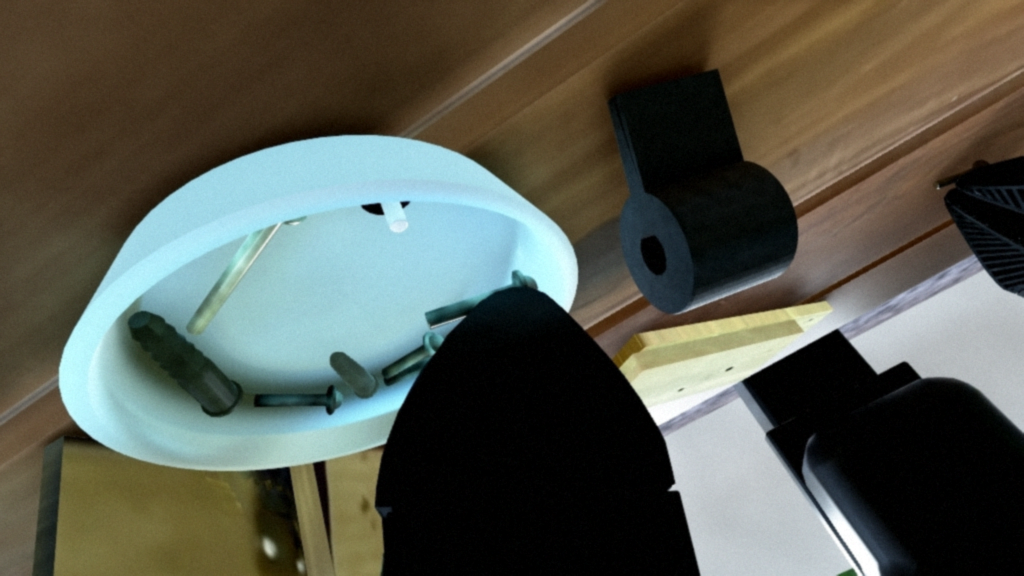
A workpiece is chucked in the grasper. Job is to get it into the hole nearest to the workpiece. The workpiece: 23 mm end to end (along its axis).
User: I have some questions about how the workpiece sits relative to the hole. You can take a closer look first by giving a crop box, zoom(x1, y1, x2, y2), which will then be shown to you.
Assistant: zoom(400, 140, 730, 470)
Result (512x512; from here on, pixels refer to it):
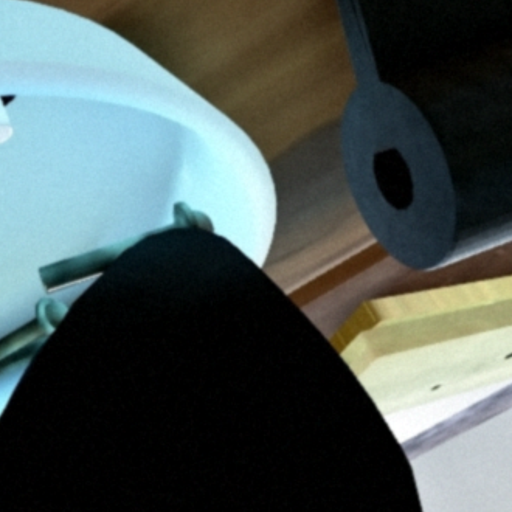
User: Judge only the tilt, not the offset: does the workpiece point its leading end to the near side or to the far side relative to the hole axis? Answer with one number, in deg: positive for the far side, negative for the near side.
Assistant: +1
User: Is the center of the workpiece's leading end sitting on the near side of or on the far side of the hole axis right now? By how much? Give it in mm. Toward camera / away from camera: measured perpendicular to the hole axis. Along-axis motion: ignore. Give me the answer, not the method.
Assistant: 0 mm
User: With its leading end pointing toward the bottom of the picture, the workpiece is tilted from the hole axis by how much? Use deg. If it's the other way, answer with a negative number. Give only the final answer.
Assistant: 0
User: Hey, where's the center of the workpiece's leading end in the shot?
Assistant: (212, 224)
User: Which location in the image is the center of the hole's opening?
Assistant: (392, 177)
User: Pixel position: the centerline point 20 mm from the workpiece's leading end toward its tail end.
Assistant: (63, 274)
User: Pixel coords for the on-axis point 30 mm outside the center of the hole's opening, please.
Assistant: (190, 246)
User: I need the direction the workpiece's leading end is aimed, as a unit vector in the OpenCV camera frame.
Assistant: [0.92, -0.31, 0.24]
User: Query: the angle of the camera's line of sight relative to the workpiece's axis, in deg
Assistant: 73°
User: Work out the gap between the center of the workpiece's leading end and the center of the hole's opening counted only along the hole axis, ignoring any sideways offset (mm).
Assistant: 27 mm
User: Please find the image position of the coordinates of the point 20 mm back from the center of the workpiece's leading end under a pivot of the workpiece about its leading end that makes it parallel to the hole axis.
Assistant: (63, 274)
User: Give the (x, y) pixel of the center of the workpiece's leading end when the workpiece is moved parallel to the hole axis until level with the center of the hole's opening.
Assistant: (389, 164)
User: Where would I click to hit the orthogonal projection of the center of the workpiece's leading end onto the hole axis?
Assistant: (215, 237)
